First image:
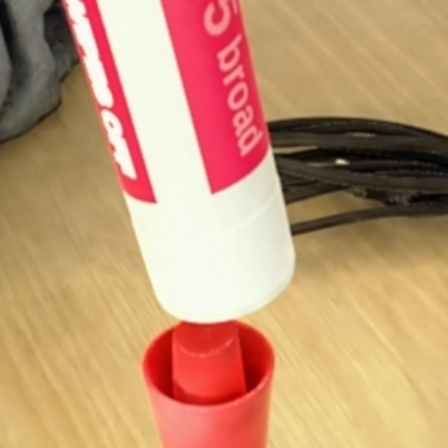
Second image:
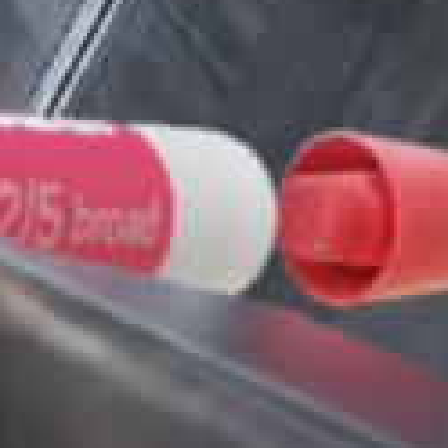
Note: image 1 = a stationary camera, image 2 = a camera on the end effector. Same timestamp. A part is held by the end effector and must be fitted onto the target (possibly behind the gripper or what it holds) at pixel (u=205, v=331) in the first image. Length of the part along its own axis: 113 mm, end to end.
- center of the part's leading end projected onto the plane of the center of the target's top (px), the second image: (278, 219)
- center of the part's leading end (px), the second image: (209, 217)
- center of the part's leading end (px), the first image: (225, 279)
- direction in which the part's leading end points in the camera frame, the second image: [0.66, 0.04, 0.75]
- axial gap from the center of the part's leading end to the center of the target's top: 0.0101 m
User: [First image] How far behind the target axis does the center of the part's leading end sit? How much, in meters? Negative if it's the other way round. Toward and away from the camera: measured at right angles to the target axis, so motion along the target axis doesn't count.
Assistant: -0.0014
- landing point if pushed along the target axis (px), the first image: (228, 336)
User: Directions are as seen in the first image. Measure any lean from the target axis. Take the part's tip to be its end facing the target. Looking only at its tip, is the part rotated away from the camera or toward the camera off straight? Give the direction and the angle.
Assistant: Toward the camera, 5°
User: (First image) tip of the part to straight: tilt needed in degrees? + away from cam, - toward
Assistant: +5°
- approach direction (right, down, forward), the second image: [0.79, 0.04, 0.61]
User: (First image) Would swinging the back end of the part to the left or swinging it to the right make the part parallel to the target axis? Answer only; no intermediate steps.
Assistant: right
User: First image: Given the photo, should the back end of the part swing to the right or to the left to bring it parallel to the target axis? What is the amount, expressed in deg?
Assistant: right, 10 deg
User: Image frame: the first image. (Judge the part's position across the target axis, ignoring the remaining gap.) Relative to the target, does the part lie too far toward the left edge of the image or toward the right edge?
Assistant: It lies too far toward the right edge.
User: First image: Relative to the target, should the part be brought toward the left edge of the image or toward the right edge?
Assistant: It should be brought toward the left edge.
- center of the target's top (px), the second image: (299, 217)
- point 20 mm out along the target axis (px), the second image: (158, 212)
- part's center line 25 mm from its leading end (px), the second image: (53, 210)
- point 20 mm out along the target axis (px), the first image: (196, 212)
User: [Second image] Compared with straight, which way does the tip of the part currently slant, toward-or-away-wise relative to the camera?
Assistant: Away from the camera
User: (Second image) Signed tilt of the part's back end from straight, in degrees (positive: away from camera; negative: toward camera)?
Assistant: -11°
